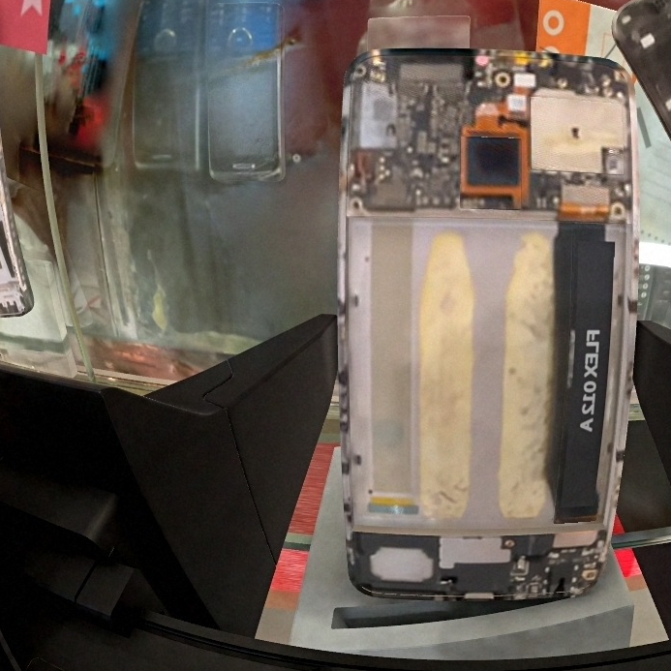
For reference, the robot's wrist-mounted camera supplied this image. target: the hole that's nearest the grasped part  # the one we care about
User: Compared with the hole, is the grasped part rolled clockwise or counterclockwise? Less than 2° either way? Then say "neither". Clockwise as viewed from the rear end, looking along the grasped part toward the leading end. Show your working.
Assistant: Across its leading end, its midline runs from (363, 590) to (585, 588)
Matched to the hole, that would run from (363, 591) to (585, 587)
So it's rolled about 1° clockwise
So: neither
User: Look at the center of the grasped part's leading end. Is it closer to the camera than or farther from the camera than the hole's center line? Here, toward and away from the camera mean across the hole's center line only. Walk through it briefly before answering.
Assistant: Leading end at (476, 594), hole at (449, 608)
Gap along the axis ≈ 6.4 mm
Pushed straight in, it lands at (479, 606)
Its miss has a component of 7.1 px closer to the camera
Scale that way ≈ 2.77 px/mm
Offset = 7.1 / 2.77 = 2.6 mm
So: Closer
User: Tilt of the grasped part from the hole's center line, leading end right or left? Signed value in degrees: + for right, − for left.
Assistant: -16
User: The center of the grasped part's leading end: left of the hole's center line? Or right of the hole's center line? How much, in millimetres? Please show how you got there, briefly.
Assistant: Leading end at (476, 594), hole at (449, 608)
Gap along the axis ≈ 6.4 mm
Pushed straight in, it lands at (479, 606)
Its miss has a component of 29.3 px right
Scale that way ≈ 3.55 px/mm
Offset = 29.3 / 3.55 = 8.3 mm
So: Right, 8.3 mm
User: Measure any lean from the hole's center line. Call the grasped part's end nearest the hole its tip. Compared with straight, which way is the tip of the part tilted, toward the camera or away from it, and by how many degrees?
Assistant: Toward the camera, 13°
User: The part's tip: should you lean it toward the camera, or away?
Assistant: away
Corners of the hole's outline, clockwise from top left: (334, 607), (569, 574), (575, 596), (330, 629)
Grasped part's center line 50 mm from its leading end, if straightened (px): (436, 467)
